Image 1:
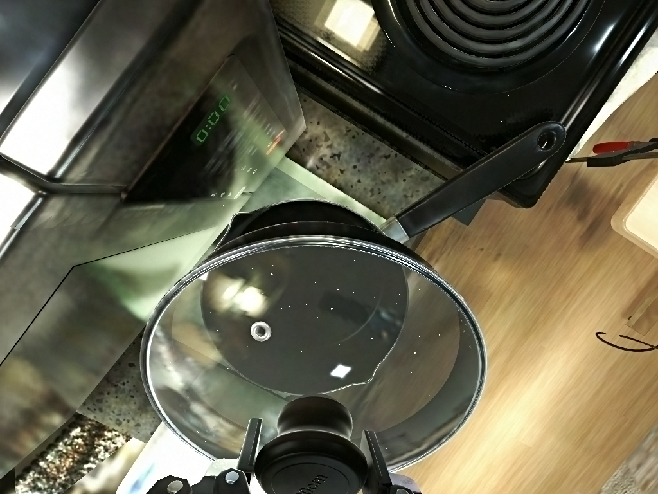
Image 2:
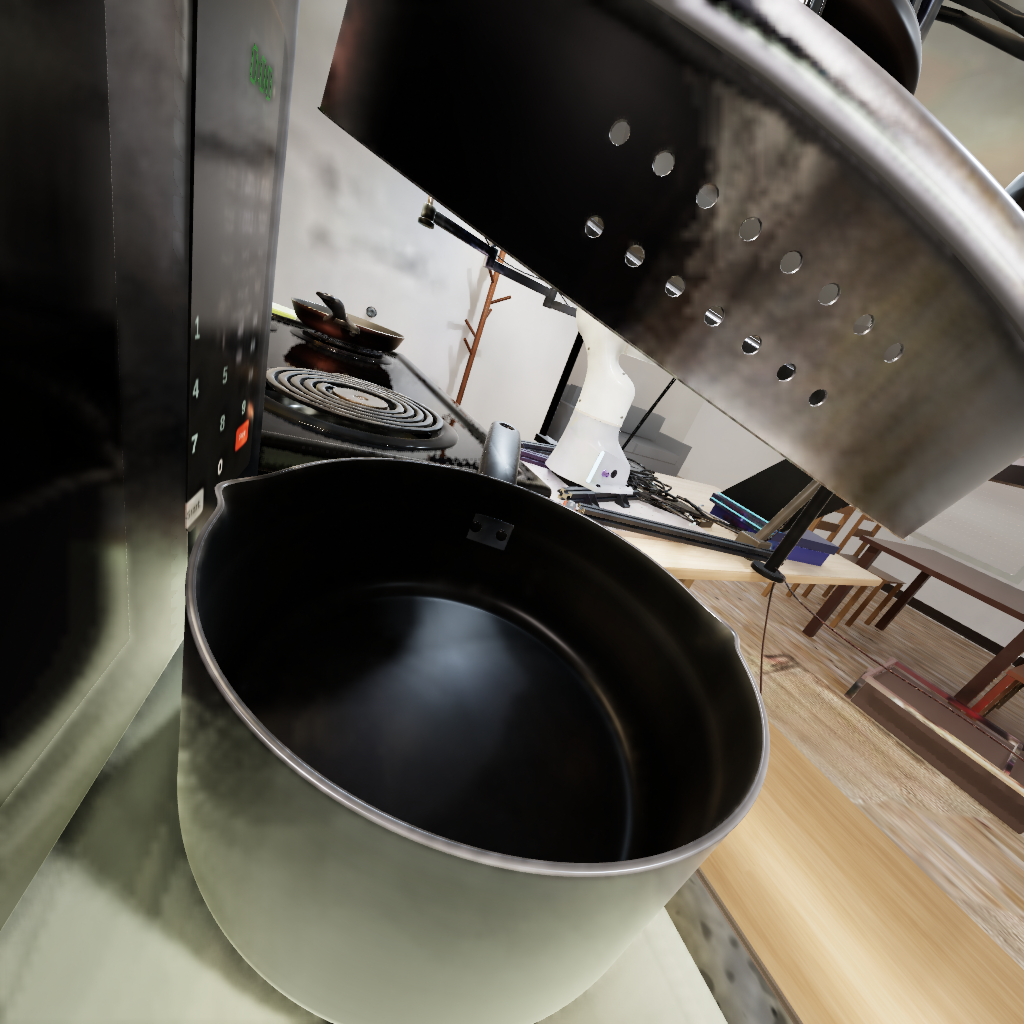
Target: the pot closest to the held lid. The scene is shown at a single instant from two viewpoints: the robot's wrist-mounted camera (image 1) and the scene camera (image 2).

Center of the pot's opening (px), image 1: (306, 302)
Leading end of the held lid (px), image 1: (317, 353)
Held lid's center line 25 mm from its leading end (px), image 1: (316, 383)
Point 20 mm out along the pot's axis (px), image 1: (305, 310)
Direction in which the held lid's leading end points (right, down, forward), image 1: [0.00, -0.44, 0.90]
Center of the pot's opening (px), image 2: (508, 565)
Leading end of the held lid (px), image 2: (621, 331)
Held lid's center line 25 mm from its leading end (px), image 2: (672, 260)
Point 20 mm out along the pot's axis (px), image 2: (525, 523)
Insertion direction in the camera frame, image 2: [-0.34, 0.87, 0.36]
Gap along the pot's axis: 95.7 mm
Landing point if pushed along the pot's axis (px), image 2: (524, 559)
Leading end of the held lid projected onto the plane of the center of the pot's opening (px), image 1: (318, 303)
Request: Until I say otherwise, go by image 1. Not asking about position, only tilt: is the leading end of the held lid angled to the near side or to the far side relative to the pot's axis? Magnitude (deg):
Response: 15.7° to the near side
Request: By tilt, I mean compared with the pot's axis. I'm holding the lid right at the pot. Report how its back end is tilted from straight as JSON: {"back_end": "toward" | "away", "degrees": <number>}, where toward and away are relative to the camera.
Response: {"back_end": "away", "degrees": 15.7}
